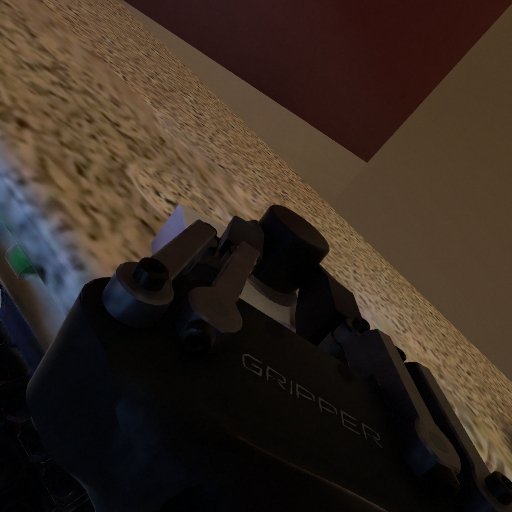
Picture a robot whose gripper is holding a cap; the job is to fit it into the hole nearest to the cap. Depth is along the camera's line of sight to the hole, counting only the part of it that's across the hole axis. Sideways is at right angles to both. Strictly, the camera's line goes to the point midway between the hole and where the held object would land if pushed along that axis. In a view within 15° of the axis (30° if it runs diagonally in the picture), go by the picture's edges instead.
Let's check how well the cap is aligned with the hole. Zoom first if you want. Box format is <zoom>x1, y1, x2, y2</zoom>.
<zoom>190, 200, 340, 350</zoom>
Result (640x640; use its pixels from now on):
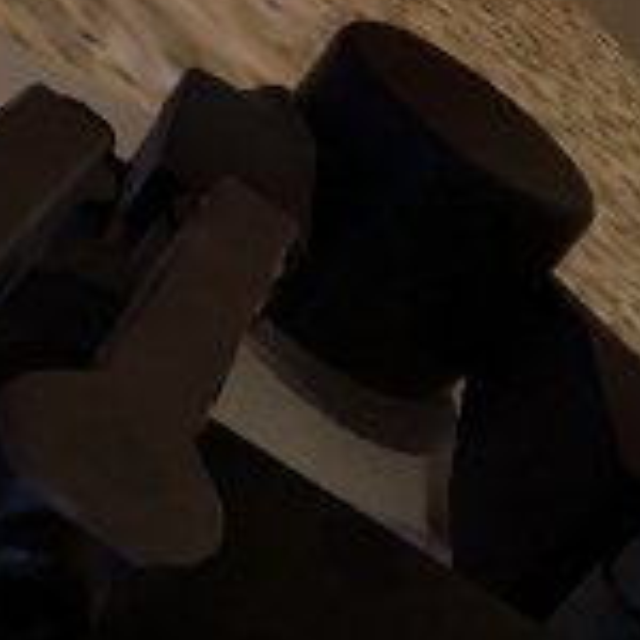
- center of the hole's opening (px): (326, 325)
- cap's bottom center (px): (333, 293)
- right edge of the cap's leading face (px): (452, 390)
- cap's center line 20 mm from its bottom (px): (450, 144)
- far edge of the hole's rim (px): (366, 280)
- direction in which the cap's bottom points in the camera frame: [-0.56, 0.74, 0.37]
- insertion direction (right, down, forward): [-0.61, 0.70, 0.36]
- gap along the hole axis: 3.8 mm
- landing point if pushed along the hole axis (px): (309, 319)
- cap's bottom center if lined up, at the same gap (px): (349, 299)
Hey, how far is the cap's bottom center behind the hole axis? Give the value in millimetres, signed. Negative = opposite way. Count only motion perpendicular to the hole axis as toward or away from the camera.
-1.9
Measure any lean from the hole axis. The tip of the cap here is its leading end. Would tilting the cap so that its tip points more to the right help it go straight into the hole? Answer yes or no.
no
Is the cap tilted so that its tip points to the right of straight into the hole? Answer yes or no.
yes
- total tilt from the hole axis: 3.6°
